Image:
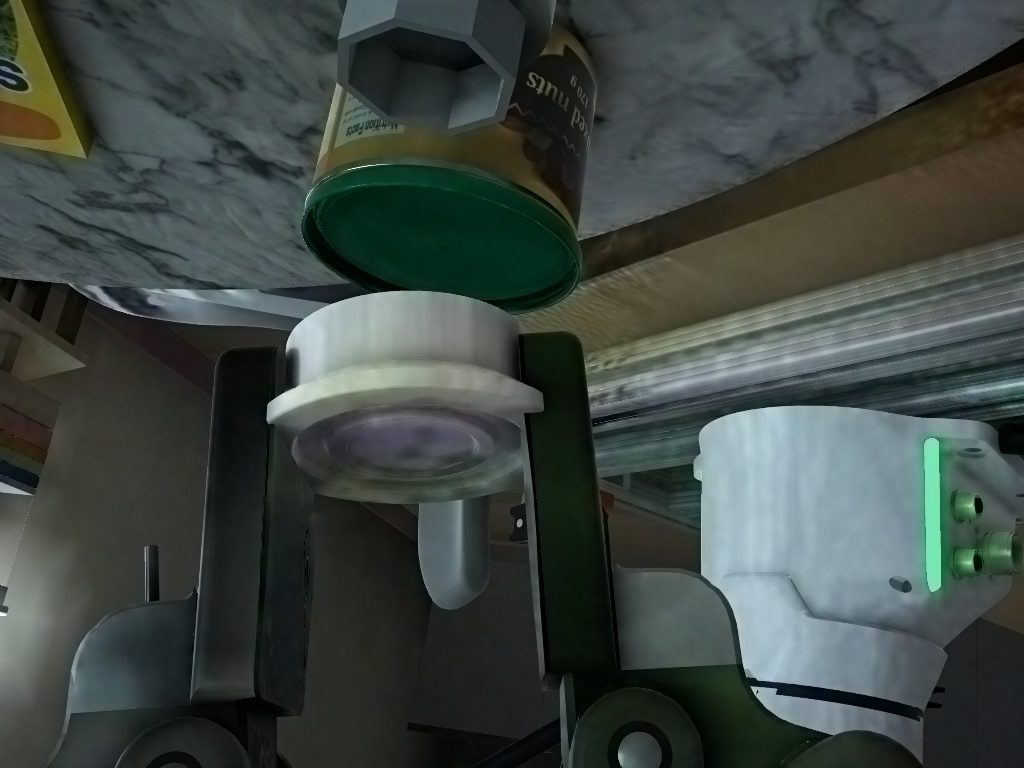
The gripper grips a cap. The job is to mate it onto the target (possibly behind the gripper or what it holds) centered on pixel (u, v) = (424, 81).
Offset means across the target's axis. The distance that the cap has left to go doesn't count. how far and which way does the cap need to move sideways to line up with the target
5 mm left
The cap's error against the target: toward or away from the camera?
Away
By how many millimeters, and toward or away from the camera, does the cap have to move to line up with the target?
2 mm toward the camera.
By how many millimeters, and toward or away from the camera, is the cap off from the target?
2 mm away from the camera.
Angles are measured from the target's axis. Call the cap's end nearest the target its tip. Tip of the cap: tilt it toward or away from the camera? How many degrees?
Toward, 8.4°
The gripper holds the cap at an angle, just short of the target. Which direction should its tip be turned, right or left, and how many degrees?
Right, 10.3 degrees
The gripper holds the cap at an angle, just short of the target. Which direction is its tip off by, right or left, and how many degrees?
Left, 10.3 degrees
